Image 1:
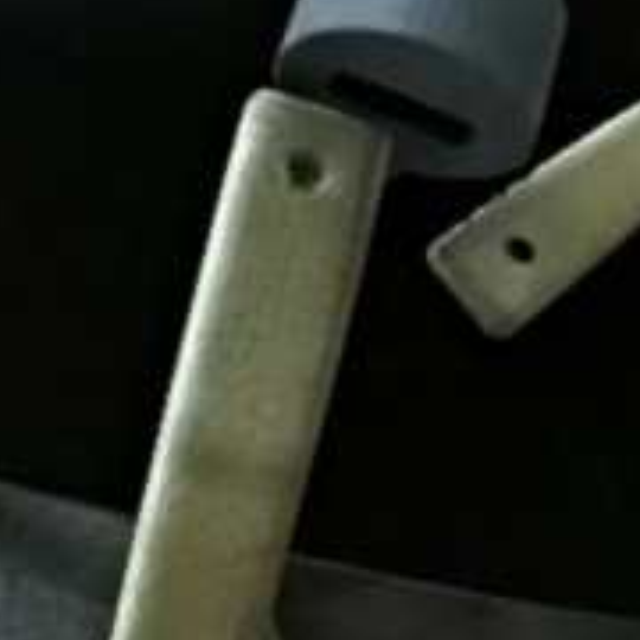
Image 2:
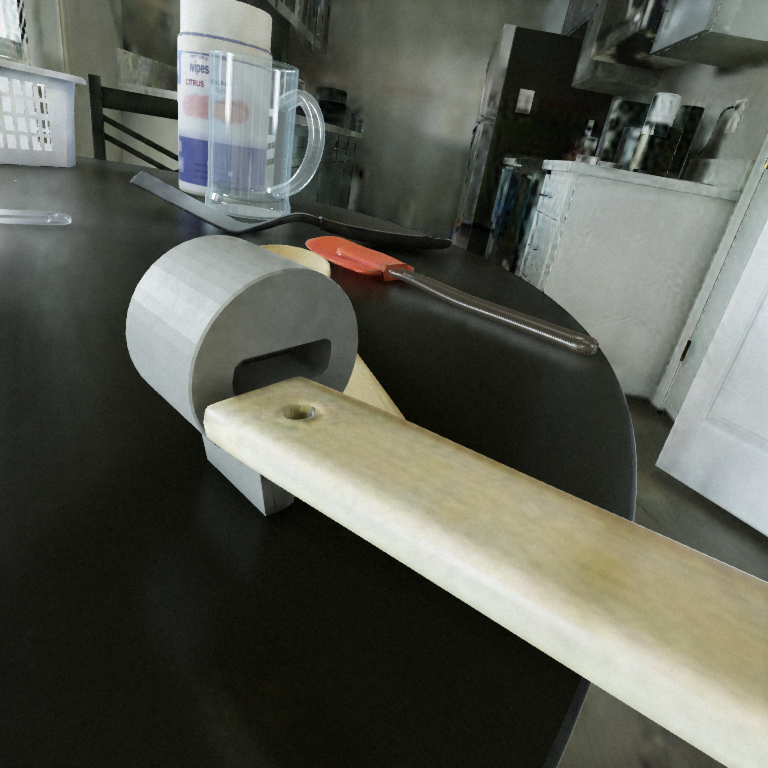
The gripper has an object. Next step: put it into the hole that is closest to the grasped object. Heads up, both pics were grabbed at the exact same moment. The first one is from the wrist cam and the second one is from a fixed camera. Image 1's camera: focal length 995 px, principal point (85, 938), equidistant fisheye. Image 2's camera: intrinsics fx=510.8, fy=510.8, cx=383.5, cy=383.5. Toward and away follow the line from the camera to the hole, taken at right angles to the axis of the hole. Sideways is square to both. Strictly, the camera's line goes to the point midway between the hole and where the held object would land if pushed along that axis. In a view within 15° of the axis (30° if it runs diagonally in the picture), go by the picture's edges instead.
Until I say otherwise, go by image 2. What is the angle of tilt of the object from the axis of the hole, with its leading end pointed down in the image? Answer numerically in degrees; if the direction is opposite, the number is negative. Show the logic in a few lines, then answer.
Leading end at (252, 402)
50 mm back along its center line: (442, 508)
If it were straight, that would be at (428, 537)
The difference has a component of 31.5 px up in the image
At about 6.49 px/mm, that's 31.5 / 6.49 = 4.9 mm
Its back end leans asin(4.9 / 50) = 6° that way, so its leading end points down in the image
So: 6
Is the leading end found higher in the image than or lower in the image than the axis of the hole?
lower
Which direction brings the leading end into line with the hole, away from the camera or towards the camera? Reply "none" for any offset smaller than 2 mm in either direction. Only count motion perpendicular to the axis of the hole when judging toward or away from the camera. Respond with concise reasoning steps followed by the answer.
Image 2: leading end at (252, 402), hole at (285, 367)
Image 1: leading end at (320, 113), hole at (402, 109)
Let g be the gap along the axis, d the offset away from image 2's camera, and s the offset downward in image 2
s ≈ 10.5 mm
In image 2 it looks -1.7 mm out along the axis: 0.69 g + 0.72 d - 0.04 s = -1.7
In image 1 it looks -13.2 mm across the axis (right is positive): 0.61 d - 0.79 s = -13.2
Solving: g = 6.5 mm, d = -8.0 mm
So: away
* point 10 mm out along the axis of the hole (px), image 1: (389, 150)
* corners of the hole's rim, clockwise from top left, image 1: (335, 67), (484, 131), (465, 151), (322, 91)
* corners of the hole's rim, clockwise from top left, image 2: (231, 361), (332, 336), (329, 372), (232, 402)
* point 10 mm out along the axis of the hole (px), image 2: (311, 384)
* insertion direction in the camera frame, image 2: [-0.70, -0.40, 0.59]
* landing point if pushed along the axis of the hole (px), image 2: (235, 389)
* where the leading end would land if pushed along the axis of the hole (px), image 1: (330, 86)
